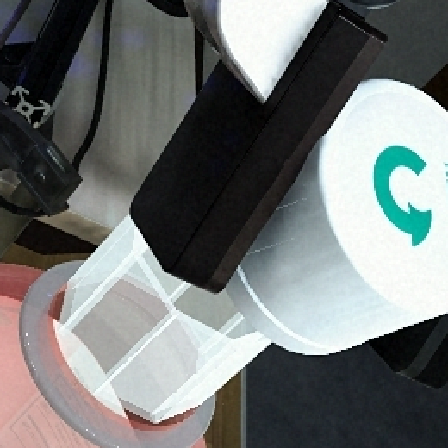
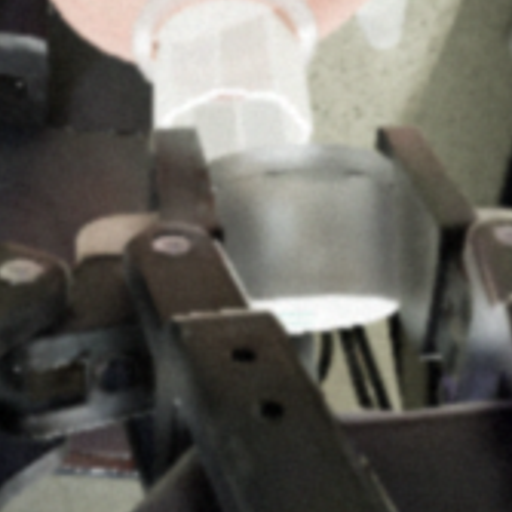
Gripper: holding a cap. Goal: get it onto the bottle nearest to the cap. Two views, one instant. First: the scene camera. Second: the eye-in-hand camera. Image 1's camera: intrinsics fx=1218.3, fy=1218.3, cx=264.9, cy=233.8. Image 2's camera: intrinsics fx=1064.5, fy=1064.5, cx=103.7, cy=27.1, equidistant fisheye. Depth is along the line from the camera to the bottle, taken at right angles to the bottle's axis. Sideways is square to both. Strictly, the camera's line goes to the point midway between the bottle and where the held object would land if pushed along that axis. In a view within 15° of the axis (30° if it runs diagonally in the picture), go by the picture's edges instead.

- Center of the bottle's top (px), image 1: [211, 266]
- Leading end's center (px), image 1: [298, 242]
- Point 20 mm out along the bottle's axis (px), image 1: [302, 178]
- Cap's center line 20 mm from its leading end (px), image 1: [398, 198]
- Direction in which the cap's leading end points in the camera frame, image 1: [-0.60, 0.27, 0.75]
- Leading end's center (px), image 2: [293, 173]
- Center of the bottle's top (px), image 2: [232, 141]
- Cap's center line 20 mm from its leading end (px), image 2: [300, 298]
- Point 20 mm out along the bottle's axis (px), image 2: [240, 242]
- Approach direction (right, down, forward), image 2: [0.02, -0.70, 0.72]
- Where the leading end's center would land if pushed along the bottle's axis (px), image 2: [288, 131]
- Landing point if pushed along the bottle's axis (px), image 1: [261, 276]

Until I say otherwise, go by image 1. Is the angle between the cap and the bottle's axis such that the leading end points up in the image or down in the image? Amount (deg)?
Up, 13 degrees

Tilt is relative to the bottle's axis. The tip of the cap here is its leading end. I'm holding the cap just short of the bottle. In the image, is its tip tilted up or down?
Up

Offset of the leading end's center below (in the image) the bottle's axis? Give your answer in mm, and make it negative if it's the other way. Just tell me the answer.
5.8

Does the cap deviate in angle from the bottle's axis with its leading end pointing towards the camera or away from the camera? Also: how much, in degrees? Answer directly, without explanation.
Away, 16 degrees

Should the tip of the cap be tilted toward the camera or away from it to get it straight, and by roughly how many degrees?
Toward the camera, 16°

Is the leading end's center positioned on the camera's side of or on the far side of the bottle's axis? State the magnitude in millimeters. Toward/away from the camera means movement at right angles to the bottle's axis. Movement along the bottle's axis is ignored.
Far side, 7.0 mm

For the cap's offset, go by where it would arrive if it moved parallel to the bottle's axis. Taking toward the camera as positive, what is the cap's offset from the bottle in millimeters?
-7.0 mm
